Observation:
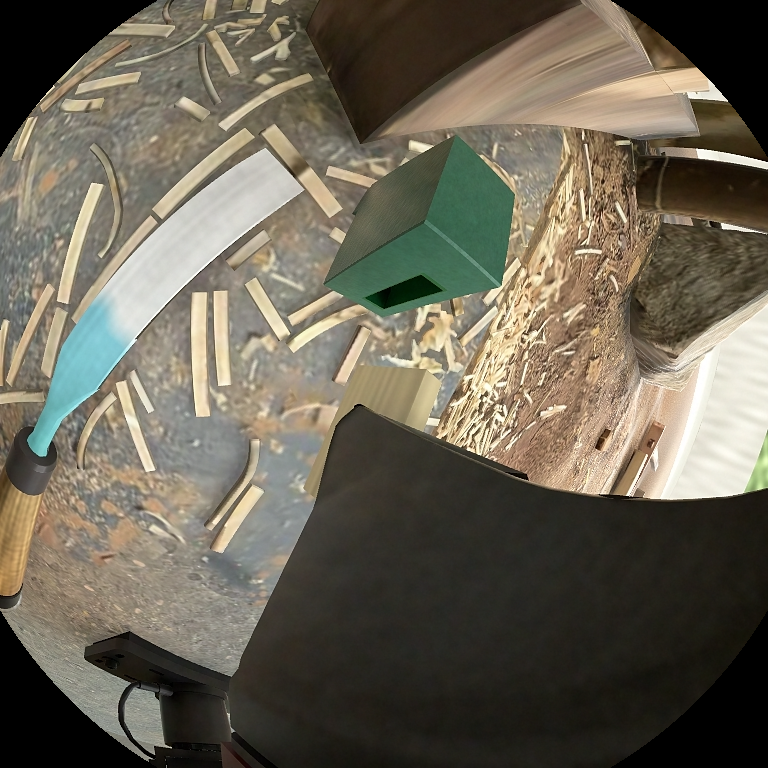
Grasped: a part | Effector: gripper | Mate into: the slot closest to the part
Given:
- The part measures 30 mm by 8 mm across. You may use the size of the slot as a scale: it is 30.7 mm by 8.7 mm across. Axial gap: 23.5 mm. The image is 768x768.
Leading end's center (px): (396, 372)
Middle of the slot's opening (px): (399, 294)
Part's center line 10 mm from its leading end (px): (383, 402)
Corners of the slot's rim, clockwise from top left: (364, 297), (421, 274), (443, 290), (383, 309)
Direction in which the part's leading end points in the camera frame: [0.39, -0.89, 0.24]
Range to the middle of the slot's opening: 9.7 cm
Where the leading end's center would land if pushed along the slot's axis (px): (417, 304)
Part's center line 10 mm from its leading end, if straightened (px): (386, 404)
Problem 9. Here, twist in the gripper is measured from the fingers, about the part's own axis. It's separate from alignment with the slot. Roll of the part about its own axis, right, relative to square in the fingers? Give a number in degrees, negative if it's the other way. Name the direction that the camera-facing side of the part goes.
7
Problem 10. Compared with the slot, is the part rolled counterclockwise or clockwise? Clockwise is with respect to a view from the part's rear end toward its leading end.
Clockwise
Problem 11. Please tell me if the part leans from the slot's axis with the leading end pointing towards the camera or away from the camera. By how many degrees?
Away, 4°
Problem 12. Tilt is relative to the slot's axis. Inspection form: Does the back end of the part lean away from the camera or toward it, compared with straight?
The back end leans 4° toward the camera.
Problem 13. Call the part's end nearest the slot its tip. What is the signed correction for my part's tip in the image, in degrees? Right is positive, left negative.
-5°
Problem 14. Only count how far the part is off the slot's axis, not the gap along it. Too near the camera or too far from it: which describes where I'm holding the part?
Too far from it.
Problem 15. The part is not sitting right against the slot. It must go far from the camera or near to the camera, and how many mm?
Near to the camera, by 3.2 mm.
